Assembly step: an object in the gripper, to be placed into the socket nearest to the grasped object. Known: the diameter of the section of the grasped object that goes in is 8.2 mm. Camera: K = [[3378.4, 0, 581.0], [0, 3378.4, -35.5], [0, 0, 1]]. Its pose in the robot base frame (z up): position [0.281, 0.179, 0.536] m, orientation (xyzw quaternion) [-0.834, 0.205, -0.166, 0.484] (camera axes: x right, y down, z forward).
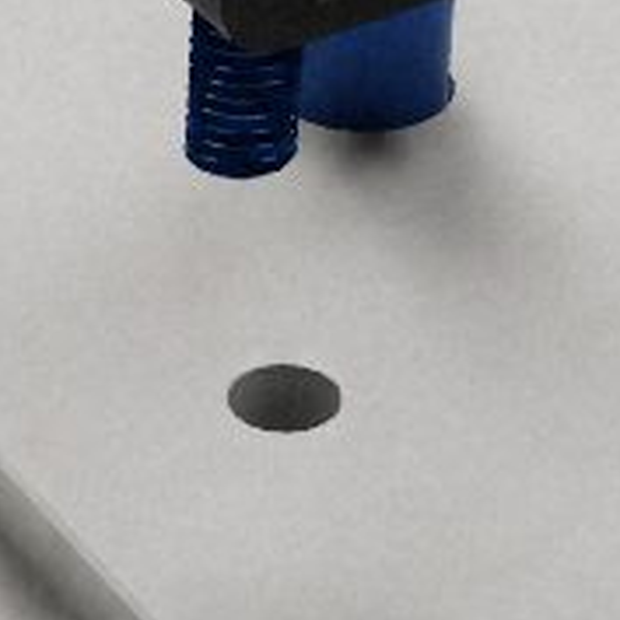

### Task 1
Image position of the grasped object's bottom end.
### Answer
(240, 153)
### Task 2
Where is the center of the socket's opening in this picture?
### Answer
(284, 397)
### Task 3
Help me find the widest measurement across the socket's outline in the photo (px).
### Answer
113
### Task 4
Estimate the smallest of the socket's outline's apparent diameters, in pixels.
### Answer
66
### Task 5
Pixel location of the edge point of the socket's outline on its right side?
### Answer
(341, 398)
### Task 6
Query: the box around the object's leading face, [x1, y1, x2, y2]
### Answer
[183, 124, 296, 183]
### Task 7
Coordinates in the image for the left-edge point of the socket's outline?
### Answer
(227, 395)
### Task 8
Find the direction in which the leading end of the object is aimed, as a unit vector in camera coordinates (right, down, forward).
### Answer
[-0.10, 0.88, 0.47]
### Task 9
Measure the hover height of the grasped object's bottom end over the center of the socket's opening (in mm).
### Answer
27.2
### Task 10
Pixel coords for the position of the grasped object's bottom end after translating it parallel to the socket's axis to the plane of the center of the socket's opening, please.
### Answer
(229, 454)
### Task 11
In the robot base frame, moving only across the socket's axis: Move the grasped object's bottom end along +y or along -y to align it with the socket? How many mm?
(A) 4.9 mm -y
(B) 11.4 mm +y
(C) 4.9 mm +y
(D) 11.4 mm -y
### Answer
C
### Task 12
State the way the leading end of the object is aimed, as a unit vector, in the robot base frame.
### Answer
[-0.02, 0.01, -1.00]
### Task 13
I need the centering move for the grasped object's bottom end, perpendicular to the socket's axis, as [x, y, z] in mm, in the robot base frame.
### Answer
[7.1, 4.9, 0.0]
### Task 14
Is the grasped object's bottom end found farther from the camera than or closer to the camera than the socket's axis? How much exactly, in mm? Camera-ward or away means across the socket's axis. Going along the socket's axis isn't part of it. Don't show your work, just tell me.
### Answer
7.6 mm closer
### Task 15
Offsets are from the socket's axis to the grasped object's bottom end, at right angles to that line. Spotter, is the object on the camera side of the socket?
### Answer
Yes
